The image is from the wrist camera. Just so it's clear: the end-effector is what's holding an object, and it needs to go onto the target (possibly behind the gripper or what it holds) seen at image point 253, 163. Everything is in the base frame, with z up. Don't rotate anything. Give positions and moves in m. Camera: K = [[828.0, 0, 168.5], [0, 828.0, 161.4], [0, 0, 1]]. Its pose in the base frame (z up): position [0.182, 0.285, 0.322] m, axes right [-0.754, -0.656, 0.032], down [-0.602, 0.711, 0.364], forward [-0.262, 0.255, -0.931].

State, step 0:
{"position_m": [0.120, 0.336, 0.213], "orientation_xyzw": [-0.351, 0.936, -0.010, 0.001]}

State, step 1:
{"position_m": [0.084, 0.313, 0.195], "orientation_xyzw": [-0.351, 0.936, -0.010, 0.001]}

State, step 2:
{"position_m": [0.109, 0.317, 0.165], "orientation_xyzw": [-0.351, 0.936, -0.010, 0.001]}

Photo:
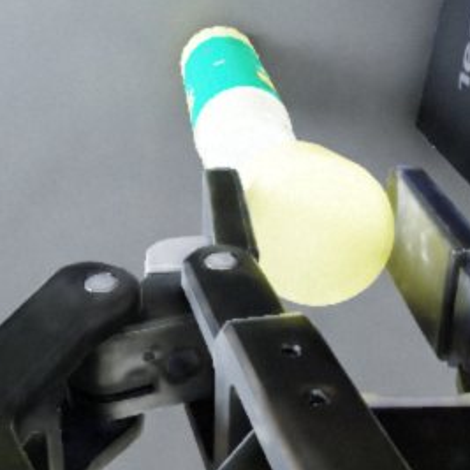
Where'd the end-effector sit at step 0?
[0.120, 0.336, 0.213]

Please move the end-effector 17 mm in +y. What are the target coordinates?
[0.109, 0.334, 0.165]
